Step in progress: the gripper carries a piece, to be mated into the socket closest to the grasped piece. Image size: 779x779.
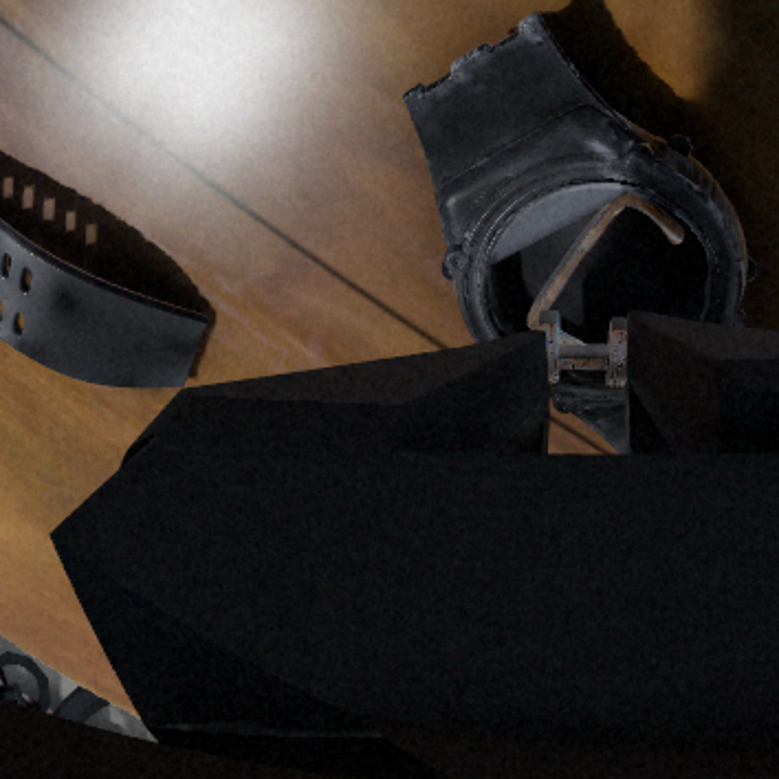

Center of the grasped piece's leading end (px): [584, 343]
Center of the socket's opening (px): [598, 294]
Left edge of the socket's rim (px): [484, 291]
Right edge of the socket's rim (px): [712, 297]
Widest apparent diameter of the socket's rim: 228 px
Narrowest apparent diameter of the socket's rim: 197 px
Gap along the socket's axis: 4 mm
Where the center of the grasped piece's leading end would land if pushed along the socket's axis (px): [584, 330]
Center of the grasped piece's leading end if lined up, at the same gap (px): [598, 306]
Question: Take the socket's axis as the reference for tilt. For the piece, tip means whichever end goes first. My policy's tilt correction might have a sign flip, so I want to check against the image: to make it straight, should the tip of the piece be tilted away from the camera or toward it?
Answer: The tip should be tilted away from the camera.
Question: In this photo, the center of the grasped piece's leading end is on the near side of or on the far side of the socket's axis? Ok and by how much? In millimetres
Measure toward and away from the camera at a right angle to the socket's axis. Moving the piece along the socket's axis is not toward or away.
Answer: Far side, 7 mm
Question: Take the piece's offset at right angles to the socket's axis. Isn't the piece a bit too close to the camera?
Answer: No
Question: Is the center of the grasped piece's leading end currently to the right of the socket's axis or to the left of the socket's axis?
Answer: Left
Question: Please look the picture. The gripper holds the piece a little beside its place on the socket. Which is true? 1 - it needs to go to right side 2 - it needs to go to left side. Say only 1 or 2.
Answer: 1
